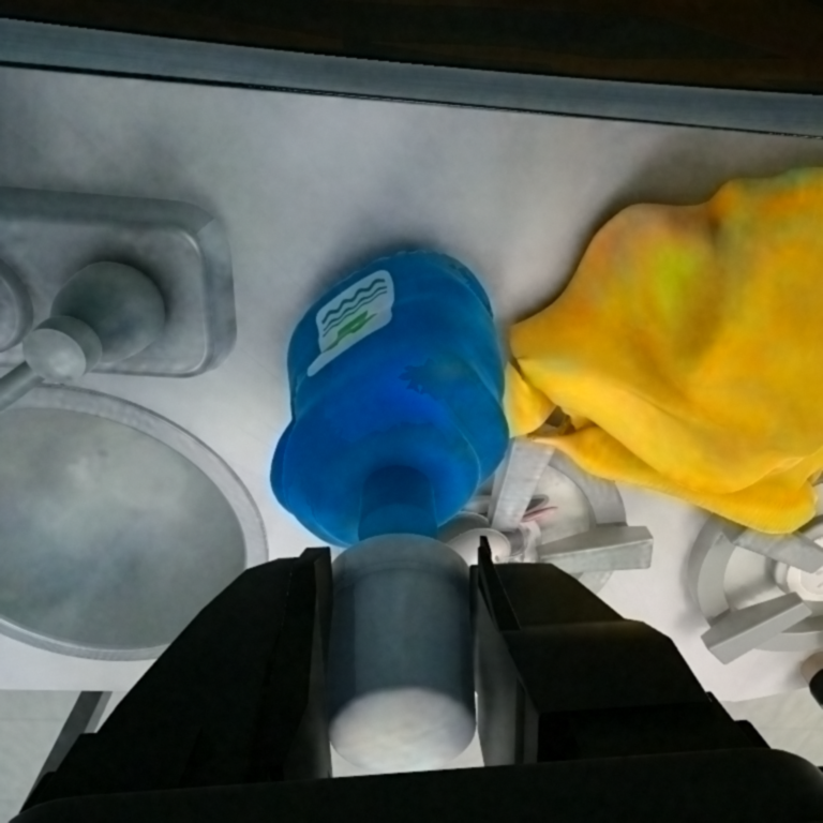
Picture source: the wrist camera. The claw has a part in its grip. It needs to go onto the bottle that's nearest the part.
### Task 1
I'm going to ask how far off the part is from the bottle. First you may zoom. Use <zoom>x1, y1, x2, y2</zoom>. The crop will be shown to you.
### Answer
<zoom>200, 360, 630, 790</zoom>
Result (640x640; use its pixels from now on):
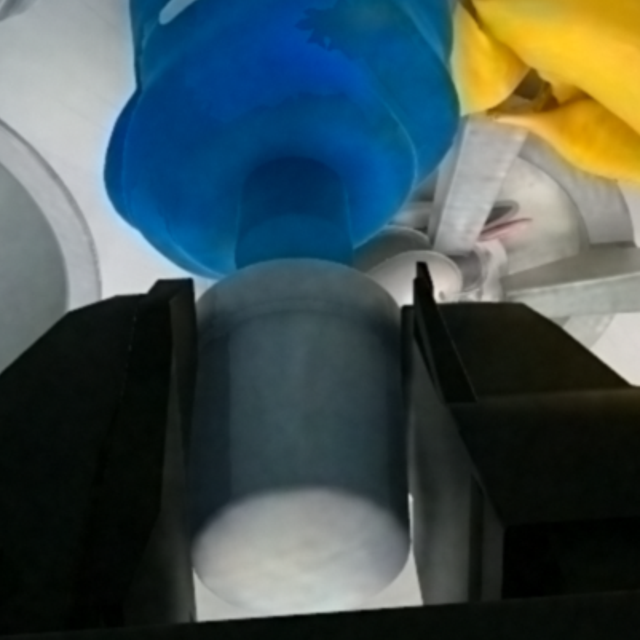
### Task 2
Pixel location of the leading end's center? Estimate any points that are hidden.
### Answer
(294, 342)
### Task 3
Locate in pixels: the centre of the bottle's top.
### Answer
(294, 260)
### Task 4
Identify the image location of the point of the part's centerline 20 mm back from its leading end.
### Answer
(299, 514)
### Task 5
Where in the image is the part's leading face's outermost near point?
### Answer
(292, 254)
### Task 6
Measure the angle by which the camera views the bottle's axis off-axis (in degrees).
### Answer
42 deg
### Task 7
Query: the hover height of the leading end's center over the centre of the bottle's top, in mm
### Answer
16 mm
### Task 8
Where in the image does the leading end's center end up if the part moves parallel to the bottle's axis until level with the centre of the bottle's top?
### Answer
(292, 244)
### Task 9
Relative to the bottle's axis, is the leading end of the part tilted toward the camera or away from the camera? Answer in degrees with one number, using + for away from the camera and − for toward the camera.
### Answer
1
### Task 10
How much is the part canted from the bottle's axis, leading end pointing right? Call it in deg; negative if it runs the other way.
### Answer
0
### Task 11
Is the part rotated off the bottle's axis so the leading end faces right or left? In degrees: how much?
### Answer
0 deg
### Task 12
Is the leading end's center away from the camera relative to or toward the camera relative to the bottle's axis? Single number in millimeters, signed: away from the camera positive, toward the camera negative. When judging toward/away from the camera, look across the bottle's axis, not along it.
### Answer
-3
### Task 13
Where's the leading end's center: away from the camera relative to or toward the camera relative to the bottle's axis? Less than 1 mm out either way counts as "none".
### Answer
toward
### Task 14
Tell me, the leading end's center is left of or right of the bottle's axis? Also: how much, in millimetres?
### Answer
0 mm
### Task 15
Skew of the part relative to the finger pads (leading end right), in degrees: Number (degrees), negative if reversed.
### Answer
1
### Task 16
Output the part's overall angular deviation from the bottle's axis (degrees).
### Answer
1 deg
